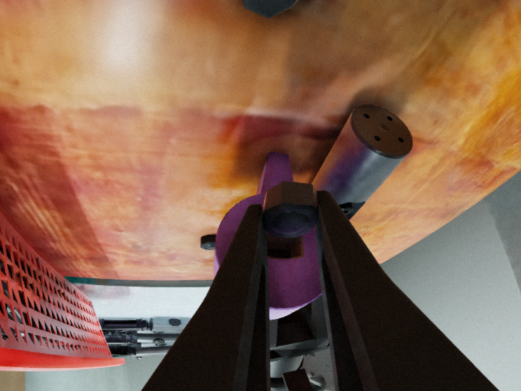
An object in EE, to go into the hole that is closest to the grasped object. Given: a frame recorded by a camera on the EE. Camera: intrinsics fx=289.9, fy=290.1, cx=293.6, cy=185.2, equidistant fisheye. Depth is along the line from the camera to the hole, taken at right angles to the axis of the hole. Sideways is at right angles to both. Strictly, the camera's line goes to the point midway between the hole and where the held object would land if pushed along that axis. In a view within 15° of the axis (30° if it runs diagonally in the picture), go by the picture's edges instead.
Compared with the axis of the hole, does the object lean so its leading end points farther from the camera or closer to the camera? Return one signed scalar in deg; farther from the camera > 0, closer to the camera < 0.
6
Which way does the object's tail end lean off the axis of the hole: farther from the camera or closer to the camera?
closer
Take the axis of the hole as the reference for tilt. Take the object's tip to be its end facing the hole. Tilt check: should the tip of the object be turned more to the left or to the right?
left
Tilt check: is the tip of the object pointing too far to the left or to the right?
right
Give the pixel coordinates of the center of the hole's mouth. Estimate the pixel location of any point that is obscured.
[279, 246]
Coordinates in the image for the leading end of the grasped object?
[283, 227]
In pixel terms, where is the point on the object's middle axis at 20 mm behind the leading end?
[296, 198]
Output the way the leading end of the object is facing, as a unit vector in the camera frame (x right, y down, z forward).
[-0.19, 0.48, 0.86]
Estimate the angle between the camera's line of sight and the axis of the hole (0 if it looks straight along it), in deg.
25°
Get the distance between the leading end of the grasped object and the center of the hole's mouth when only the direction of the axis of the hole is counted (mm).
14.1 mm
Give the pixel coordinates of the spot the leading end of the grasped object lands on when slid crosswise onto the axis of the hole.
[290, 229]
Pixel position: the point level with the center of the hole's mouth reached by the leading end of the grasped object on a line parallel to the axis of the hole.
[273, 244]
